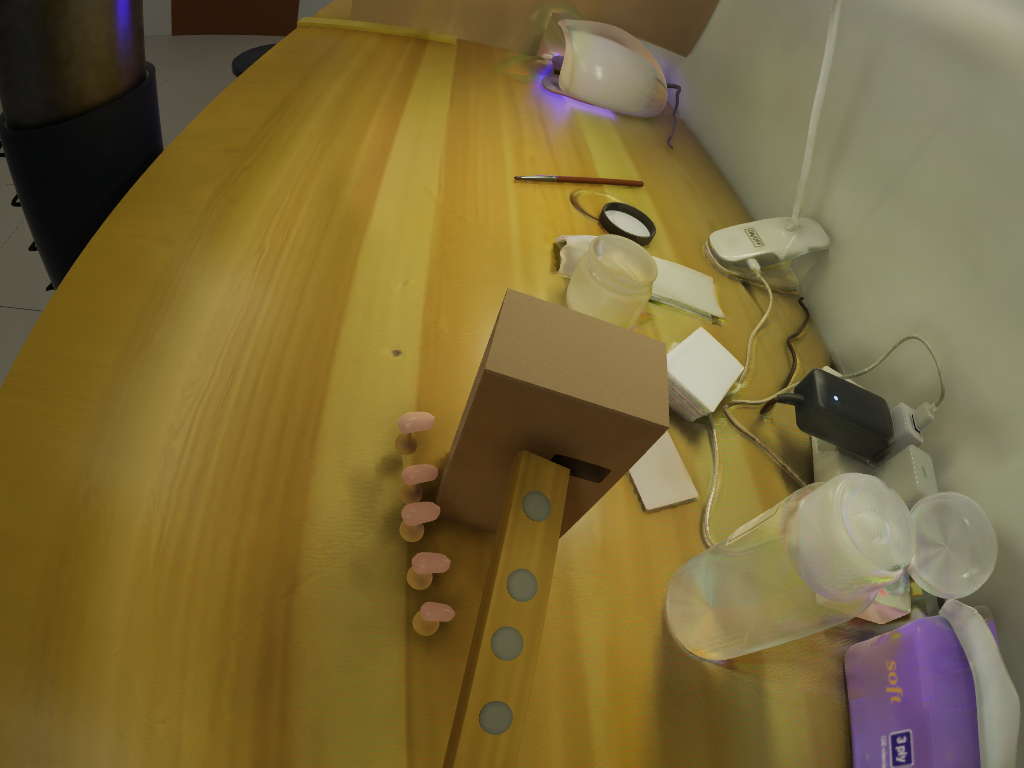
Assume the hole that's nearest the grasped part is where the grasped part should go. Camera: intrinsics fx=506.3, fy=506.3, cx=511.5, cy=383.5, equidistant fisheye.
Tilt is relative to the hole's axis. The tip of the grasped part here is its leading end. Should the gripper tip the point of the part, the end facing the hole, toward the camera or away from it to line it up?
Away from it
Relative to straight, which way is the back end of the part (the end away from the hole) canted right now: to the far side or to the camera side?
Far side
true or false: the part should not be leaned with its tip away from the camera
false
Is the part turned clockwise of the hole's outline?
Yes.
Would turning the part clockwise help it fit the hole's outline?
No.
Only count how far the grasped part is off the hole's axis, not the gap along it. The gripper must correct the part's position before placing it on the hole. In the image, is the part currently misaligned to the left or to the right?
To the left
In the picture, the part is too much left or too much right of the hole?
Too much left
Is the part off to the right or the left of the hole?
It's off to the left.
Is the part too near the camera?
Yes
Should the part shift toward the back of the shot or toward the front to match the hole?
Toward the back
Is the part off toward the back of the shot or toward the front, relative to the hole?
Toward the front
